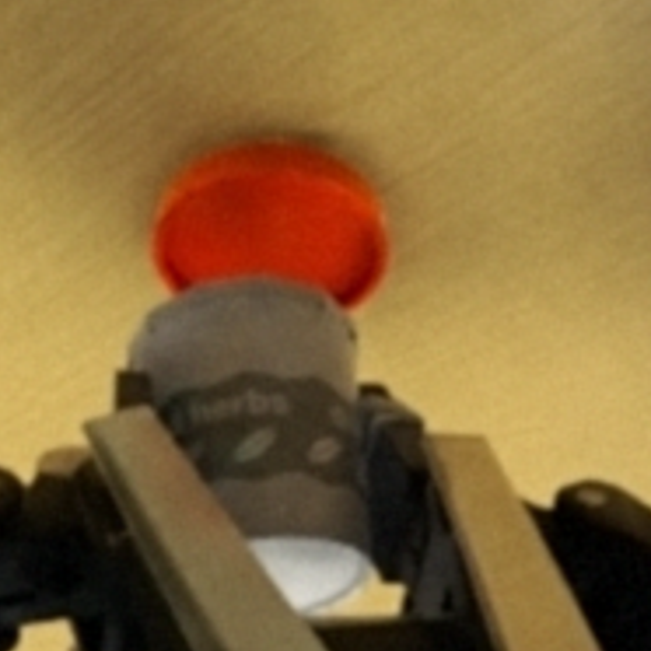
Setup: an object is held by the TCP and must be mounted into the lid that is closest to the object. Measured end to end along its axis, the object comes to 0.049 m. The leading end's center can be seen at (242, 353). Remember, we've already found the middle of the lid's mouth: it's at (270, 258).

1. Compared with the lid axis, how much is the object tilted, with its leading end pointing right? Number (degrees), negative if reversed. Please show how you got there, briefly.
Leading end at (242, 353)
30 mm back along its center line: (256, 486)
If it were straight, that would be at (233, 488)
The difference has a component of 22.4 px right
At about 5.61 px/mm, that's 22.4 / 5.61 = 4.0 mm
Its back end leans asin(4.0 / 30) = 8° that way, so its leading end points left
Answer: -8
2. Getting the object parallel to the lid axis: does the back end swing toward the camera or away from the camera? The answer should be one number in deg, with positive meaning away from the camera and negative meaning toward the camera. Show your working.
If it were straight, the object would be seen about 53° from end-on
It's seen about 52° from end-on
Its back end leans 53 - 52 = 1° toward the camera, so its leading end points away from the camera
Answer: 1
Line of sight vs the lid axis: 48°
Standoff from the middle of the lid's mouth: 27.0 mm
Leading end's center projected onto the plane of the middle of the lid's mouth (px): (248, 252)
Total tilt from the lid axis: 8°
